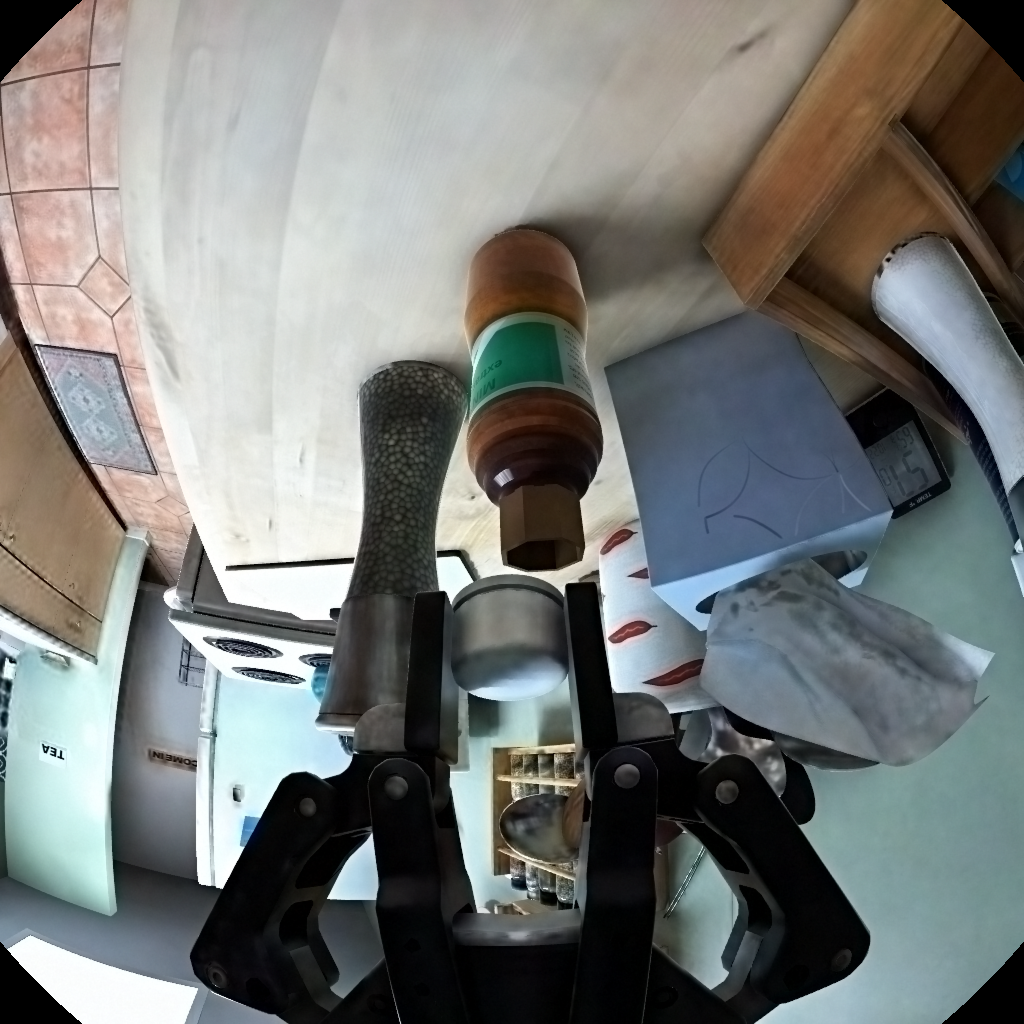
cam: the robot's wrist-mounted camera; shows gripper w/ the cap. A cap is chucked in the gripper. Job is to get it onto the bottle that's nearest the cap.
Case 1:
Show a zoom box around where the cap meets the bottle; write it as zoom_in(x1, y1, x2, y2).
zoom_in(370, 490, 630, 750)
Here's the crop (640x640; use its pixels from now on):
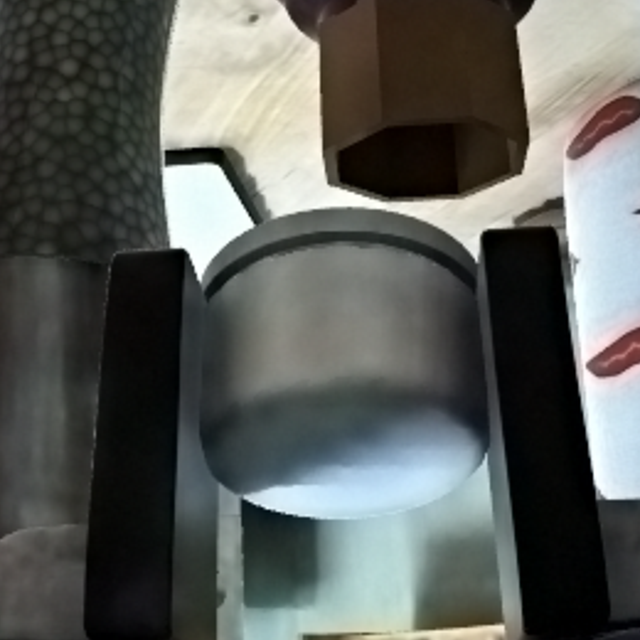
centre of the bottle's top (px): (426, 163)
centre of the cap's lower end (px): (341, 299)
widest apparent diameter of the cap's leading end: 286 px
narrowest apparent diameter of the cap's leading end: 172 px
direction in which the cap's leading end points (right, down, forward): [-0.03, -0.65, 0.76]
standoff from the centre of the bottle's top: 16.8 mm
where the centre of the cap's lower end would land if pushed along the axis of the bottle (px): (336, 154)
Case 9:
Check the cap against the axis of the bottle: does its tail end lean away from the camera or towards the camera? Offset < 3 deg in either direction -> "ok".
towards
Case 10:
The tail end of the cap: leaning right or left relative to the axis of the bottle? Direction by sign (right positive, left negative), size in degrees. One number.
1
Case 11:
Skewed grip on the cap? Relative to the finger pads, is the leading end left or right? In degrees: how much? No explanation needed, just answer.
0 deg
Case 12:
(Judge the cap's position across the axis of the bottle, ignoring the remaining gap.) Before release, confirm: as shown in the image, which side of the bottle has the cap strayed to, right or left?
Left
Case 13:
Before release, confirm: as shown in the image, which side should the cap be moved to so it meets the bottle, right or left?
Right
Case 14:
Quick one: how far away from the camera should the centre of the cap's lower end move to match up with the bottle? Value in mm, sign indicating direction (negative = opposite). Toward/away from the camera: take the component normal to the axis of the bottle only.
3.7
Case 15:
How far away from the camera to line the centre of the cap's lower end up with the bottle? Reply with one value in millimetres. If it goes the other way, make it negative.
3.7
